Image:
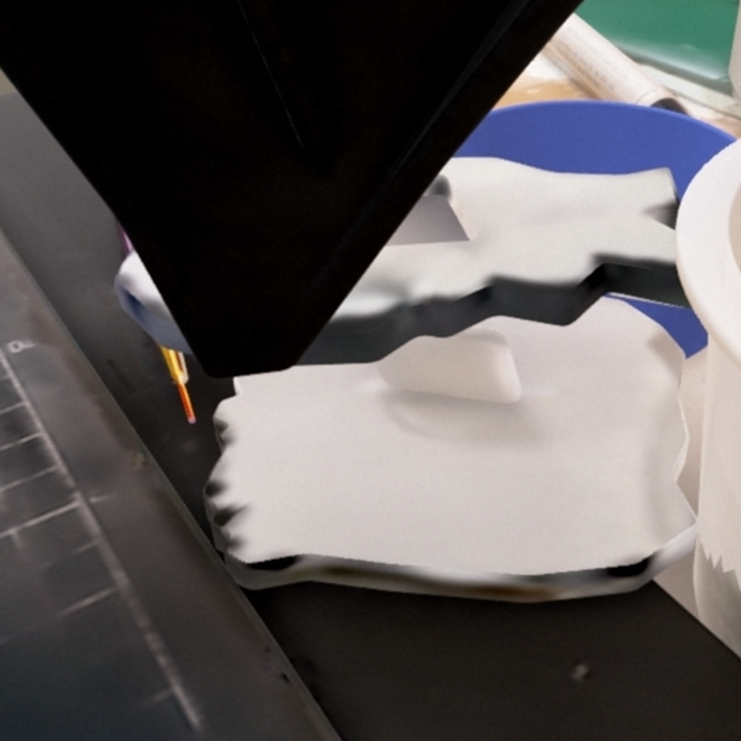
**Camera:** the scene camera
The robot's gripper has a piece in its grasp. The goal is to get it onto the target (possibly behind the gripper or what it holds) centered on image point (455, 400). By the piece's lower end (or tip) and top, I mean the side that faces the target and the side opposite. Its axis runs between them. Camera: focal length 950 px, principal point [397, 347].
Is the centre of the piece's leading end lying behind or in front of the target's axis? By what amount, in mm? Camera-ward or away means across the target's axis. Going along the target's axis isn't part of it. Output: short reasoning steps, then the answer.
Lower end at [405, 263], target at [455, 400]
Gap along the axis ≈ 30.5 mm
Pushed straight on, it lands at [410, 422]
Its miss has a component of 21.5 px toward the viewer
Scale that way ≈ 3.71 px/mm
Offset = 21.5 / 3.71 = 5.8 mm
Answer: In front, 5.8 mm
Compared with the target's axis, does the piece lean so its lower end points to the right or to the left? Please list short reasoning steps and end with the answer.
Lower end at [405, 263]
10 mm back along its center line: [397, 204]
If it were straight, that would be at [403, 203]
The difference has a component of 6.1 px to the left
At about 7.0 px/mm, that's 6.1 / 7.0 = 0.9 mm
Its top leans asin(0.9 / 10) = 5° that way, so its lower end points to the right
Answer: Right
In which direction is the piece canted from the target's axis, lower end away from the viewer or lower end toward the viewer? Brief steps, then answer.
If it were straight, the piece would be seen about 60° from end-on
It's seen about 58° from end-on
Its top leans 60 - 58 = 2° toward the viewer, so its lower end points away from the viewer
Answer: Away
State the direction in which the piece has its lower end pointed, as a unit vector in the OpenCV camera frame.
[0.12, 0.79, 0.60]
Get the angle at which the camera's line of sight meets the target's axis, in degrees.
52 deg
